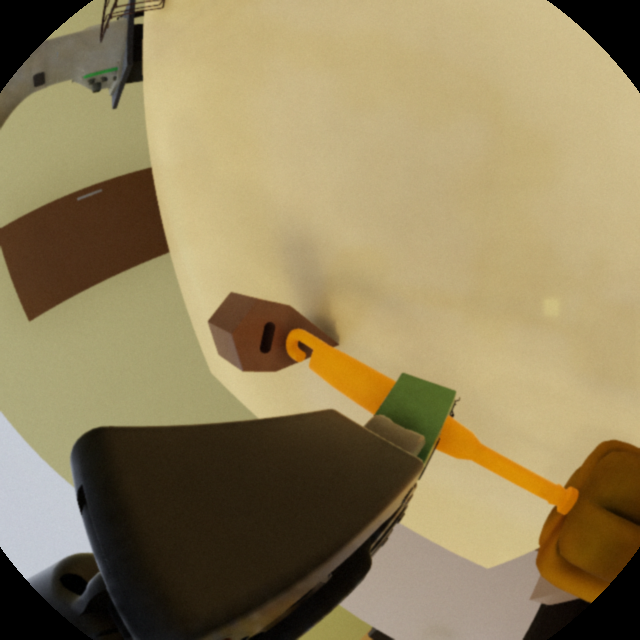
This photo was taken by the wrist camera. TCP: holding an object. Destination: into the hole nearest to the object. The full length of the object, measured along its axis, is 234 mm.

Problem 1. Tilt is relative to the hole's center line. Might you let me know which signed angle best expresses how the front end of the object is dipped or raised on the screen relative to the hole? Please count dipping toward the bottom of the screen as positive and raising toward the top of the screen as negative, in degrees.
-8°

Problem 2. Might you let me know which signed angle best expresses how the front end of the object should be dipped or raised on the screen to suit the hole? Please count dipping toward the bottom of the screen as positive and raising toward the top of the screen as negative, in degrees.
+8°

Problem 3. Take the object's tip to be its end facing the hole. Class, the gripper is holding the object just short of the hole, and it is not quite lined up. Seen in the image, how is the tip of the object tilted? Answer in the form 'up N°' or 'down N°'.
up 8°

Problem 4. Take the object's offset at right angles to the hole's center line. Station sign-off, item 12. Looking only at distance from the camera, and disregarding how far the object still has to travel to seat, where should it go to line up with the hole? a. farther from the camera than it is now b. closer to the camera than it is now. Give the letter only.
b

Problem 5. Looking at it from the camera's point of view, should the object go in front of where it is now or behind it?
front

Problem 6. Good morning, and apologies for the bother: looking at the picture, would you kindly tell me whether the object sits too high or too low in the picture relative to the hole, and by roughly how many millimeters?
Too high, by 4 mm

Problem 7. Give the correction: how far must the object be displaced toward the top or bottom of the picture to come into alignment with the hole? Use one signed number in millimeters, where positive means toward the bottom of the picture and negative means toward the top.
+4 mm
